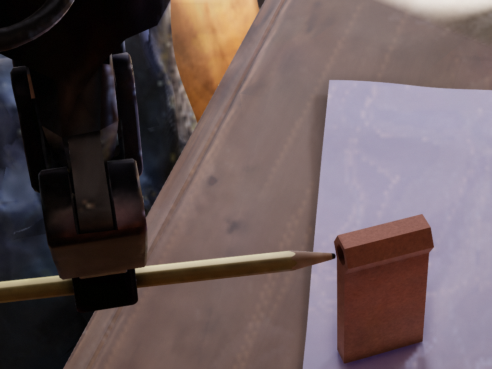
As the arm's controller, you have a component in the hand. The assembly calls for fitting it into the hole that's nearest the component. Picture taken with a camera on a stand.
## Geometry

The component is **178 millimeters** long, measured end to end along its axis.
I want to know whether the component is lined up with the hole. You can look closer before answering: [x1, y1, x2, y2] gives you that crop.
[230, 220, 350, 340]
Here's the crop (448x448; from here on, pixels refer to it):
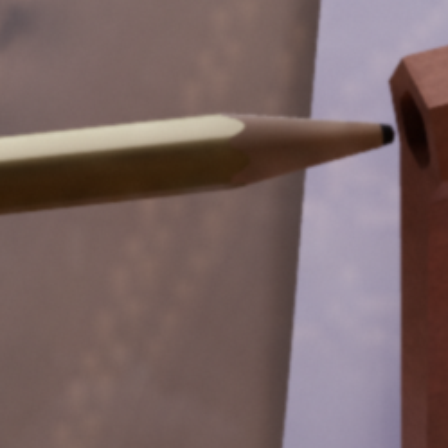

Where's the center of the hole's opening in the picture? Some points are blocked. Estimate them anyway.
[415, 130]

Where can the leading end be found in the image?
[395, 133]

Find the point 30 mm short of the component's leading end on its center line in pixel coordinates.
[95, 166]

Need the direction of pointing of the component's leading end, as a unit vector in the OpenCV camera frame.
[0.98, -0.09, 0.19]

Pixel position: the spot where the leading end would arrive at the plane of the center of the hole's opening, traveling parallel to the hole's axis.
[413, 128]

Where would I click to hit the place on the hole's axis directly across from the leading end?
[397, 135]

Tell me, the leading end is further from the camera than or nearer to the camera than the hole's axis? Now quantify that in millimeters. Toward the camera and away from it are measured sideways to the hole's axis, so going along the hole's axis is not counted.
further, 0.6 mm

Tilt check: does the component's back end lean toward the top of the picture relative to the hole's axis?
yes

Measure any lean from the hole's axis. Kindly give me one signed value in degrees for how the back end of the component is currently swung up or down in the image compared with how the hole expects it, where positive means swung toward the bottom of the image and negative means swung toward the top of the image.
-8°
